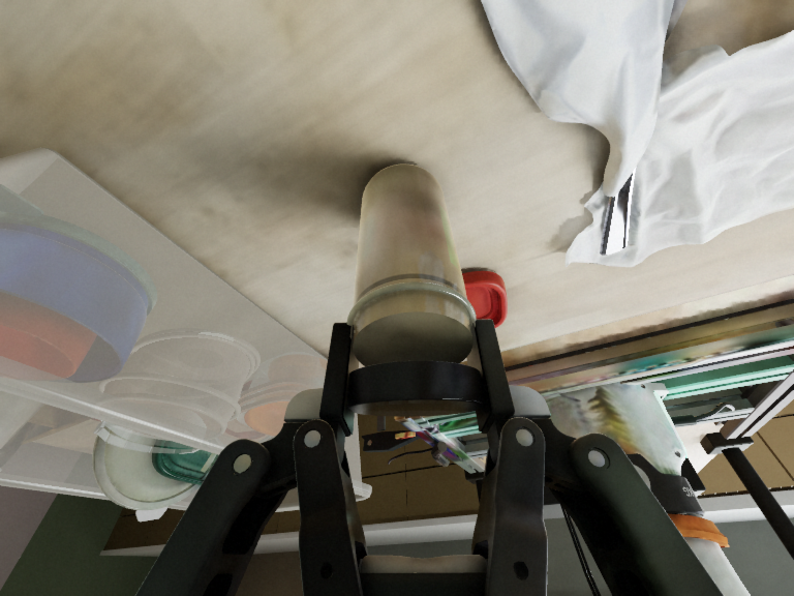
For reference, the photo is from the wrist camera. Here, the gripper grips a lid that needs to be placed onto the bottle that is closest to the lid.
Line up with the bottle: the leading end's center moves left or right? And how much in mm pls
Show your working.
Leading end at (413, 377), bottle at (412, 349)
Gap along the axis ≈ 7.4 mm
Pushed straight on, it lands at (412, 360)
Its miss has a component of 1.2 px left
Scale that way ≈ 2.6 px/mm
Offset = 1.2 / 2.6 = 0.5 mm
Final answer: right, 0.5 mm

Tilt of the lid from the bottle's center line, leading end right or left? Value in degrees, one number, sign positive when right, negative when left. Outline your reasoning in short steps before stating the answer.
Leading end at (413, 377)
10 mm back along its center line: (414, 405)
If it were straight, that would be at (415, 403)
The difference has a component of 0.8 px left
At about 2.77 px/mm, that's 0.8 / 2.77 = 0.3 mm
Its tail end leans asin(0.3 / 10) = 2° that way, so its leading end points right
Final answer: 2

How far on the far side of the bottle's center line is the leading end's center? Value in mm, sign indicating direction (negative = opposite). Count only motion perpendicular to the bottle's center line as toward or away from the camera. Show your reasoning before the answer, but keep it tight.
Leading end at (413, 377), bottle at (412, 349)
Gap along the axis ≈ 7.4 mm
Pushed straight on, it lands at (412, 360)
Its miss has a component of 11.0 px farther from the camera
Scale that way ≈ 1.36 px/mm
Offset = 11.0 / 1.36 = 8.1 mm
Final answer: 8.1

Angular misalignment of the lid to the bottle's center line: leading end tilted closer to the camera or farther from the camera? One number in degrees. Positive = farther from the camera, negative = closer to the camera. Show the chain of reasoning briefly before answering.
Leading end at (413, 377)
10 mm back along its center line: (414, 405)
If it were straight, that would be at (415, 403)
The difference has a component of 2.9 px farther from the camera
At about 1.12 px/mm, that's 2.9 / 1.12 = 2.6 mm
Its tail end leans asin(2.6 / 10) = 15° that way, so its leading end points closer to the camera
Final answer: -15
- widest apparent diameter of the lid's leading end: 134 px
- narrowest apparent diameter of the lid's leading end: 29 px
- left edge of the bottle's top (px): (353, 352)
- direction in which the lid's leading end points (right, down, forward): [-0.01, -0.90, 0.44]
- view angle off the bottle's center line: 58°
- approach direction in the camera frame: [-0.02, -0.75, 0.66]
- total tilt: 15°
